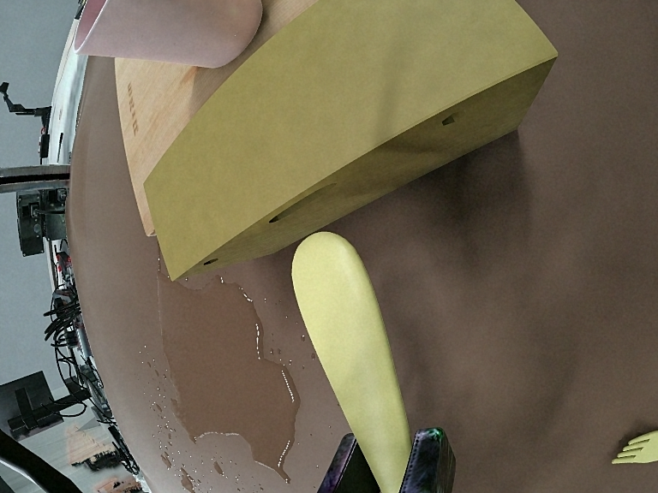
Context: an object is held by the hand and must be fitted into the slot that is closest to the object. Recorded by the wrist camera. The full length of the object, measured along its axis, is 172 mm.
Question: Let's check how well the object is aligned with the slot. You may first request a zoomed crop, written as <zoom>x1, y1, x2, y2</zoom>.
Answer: <zoom>180, 113, 560, 493</zoom>
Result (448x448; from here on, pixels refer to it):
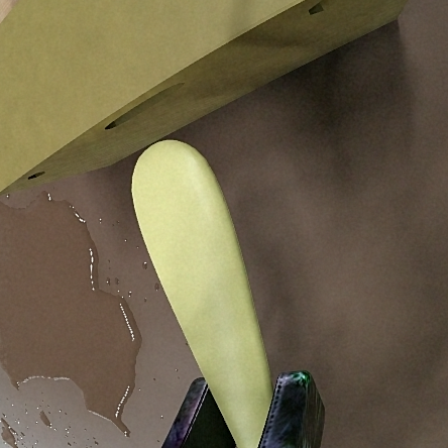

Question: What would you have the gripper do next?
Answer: Swing the object's back end 5.3° to the right and 7.8° further from the camera, pivoting on its leading end. Move the object 3 mm nearer to the camera. Then slide it straight in.
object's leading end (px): [155, 143]
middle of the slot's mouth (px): [141, 107]
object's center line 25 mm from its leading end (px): [190, 247]
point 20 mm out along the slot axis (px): [177, 188]
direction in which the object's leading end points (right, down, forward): [-0.31, -0.93, 0.20]
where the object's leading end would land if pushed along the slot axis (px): [141, 110]
